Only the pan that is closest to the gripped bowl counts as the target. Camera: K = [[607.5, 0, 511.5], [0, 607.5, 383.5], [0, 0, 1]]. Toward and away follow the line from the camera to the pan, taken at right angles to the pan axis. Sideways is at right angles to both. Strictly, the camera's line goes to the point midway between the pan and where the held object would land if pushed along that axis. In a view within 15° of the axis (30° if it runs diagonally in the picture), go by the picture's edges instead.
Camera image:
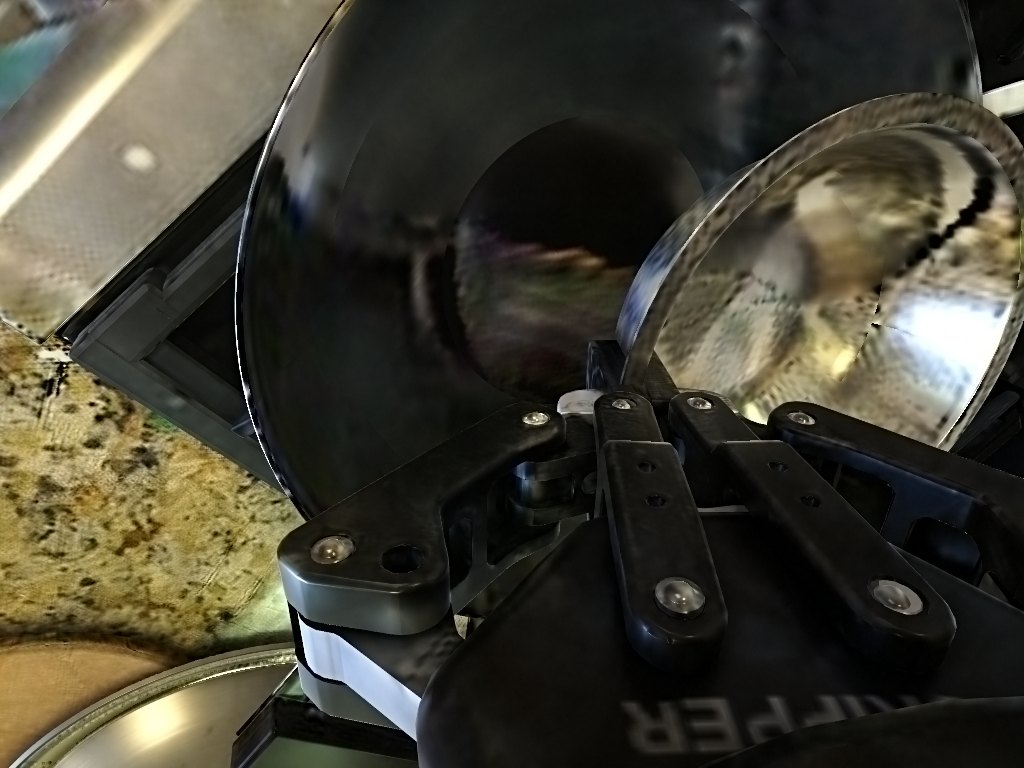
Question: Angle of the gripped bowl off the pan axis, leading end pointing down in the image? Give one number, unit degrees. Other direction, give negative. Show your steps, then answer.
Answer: Leading end at (724, 314)
30 mm back along its center line: (789, 349)
If it were straight, that would be at (788, 350)
The difference has a component of 1.6 px up in the image
At about 3.55 px/mm, that's 1.6 / 3.55 = 0.5 mm
Its rear end leans asin(0.5 / 30) = 1° that way, so its leading end points down in the image
Answer: 1
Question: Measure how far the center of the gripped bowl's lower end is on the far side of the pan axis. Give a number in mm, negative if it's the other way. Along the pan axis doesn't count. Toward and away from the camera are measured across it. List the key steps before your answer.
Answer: Leading end at (724, 314), pan at (660, 331)
Gap along the axis ≈ 7.1 mm
Pushed straight in, it lands at (710, 307)
Its miss has a component of 28.0 px away from the camera
Scale that way ≈ 2.2 px/mm
Offset = 28.0 / 2.2 = 12.7 mm
Answer: 12.7
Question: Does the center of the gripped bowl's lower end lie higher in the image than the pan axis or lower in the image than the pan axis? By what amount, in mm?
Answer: Higher, 15.5 mm
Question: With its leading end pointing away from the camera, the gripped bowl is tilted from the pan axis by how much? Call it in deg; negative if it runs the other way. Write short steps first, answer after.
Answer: If it were straight, the gripped bowl would be seen about 45° from end-on
It's seen about 45° from end-on
Its rear end leans 45 - 45 = 0°
Answer: 0
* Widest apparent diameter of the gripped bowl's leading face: 219 px
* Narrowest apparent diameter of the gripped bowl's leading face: 154 px
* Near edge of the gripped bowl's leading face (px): (653, 268)
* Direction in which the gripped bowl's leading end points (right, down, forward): [-0.35, -0.43, 0.83]
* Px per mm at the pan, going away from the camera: 2.2
